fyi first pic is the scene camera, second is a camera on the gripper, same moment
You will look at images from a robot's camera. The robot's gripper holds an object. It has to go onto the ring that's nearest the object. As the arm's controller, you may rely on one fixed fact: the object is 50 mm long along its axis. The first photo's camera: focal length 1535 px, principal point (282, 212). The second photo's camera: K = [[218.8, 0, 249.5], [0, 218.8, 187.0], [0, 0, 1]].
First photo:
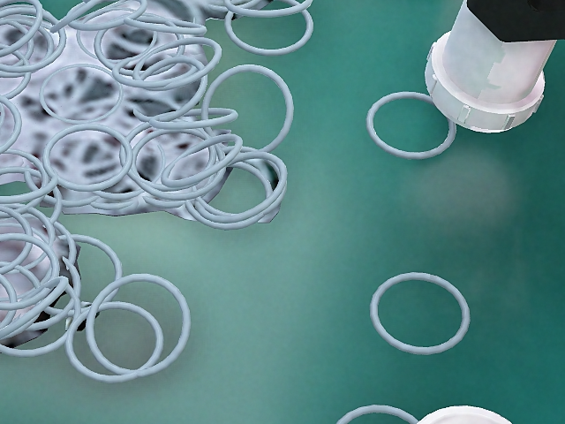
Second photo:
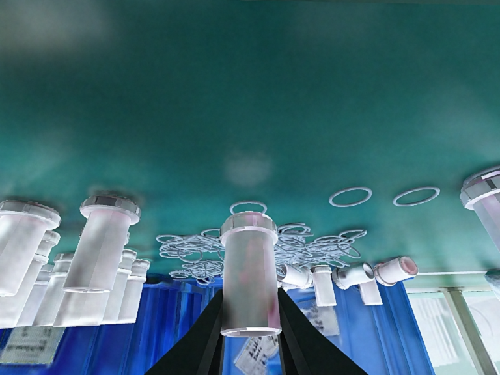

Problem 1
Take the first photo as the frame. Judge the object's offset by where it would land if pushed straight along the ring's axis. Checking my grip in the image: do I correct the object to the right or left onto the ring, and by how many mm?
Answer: Left, 15.4 mm
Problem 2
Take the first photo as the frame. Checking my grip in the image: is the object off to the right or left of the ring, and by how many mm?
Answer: Right, 15.4 mm
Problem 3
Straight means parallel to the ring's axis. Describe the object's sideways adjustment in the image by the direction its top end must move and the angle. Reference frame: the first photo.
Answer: Left, 9°
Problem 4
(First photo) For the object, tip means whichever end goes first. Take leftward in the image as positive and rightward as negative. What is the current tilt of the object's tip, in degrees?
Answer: 9°
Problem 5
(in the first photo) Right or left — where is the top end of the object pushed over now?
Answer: It is pushed over to the right.
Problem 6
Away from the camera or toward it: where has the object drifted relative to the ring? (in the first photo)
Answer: Toward it
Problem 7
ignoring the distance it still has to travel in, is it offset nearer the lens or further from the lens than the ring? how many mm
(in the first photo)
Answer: nearer the lens, 0.7 mm
